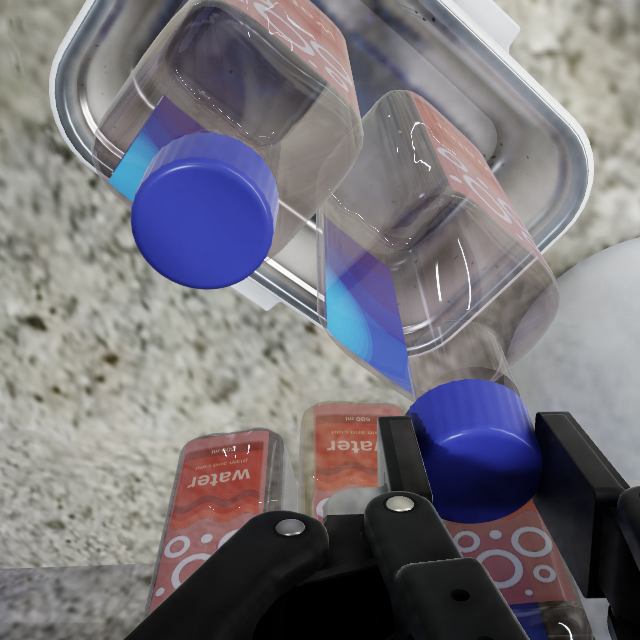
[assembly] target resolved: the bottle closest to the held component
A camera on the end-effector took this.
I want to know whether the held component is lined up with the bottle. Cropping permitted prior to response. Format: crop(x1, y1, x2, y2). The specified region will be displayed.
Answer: crop(390, 320, 580, 510)
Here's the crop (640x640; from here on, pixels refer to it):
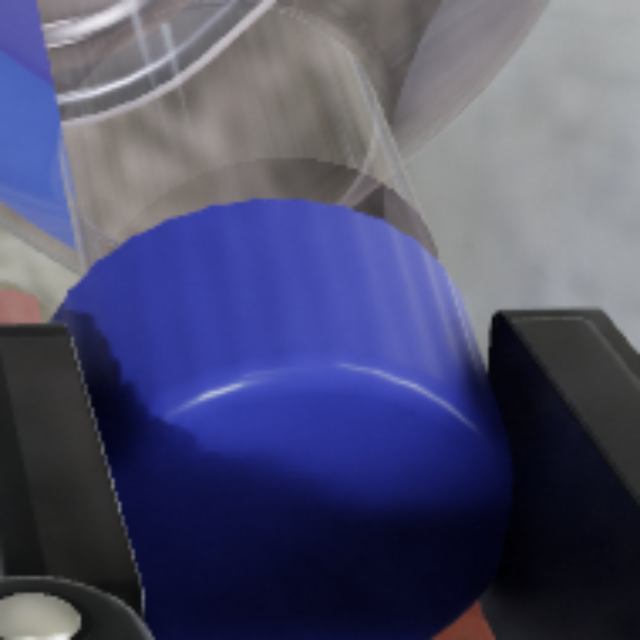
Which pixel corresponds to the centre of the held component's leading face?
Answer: (252, 370)
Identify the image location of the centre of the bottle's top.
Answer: (264, 301)
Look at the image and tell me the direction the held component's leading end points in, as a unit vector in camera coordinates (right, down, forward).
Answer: [0.00, -0.55, 0.84]
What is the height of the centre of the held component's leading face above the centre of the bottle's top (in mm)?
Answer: 6.6
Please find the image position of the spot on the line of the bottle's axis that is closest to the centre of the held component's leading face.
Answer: (281, 359)
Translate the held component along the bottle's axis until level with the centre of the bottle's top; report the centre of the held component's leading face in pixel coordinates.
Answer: (236, 312)
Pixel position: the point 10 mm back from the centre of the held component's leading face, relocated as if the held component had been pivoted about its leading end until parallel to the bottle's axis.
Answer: (278, 465)
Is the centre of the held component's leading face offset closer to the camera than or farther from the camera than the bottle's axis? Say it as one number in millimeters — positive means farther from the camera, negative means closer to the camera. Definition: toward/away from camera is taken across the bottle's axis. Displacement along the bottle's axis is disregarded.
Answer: +0.3
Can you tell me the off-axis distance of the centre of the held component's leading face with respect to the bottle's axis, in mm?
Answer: 2.2
